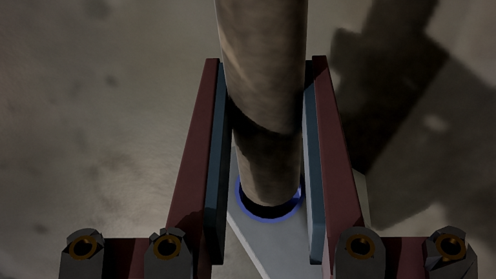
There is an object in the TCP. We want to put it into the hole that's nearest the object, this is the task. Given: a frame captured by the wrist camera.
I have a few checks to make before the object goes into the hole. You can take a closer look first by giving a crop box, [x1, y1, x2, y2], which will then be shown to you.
[220, 89, 410, 279]
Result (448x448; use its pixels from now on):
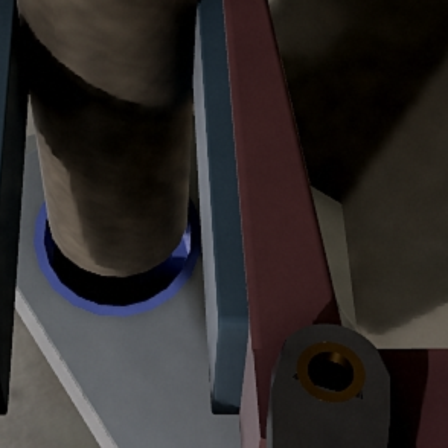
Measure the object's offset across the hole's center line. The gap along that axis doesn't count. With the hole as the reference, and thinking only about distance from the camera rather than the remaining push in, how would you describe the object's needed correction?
Closer to the camera
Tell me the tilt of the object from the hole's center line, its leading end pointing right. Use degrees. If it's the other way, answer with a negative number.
-1
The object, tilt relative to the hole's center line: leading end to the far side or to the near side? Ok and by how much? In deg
6° to the near side
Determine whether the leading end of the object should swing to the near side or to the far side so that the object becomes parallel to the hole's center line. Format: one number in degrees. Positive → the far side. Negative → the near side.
6
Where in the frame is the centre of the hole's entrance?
(117, 235)
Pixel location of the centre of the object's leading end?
(118, 217)
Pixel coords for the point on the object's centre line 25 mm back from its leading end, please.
(114, 144)
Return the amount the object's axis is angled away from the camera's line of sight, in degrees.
27
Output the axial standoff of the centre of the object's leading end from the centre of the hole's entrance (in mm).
3.8
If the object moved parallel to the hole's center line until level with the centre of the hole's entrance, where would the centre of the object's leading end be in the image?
(118, 225)
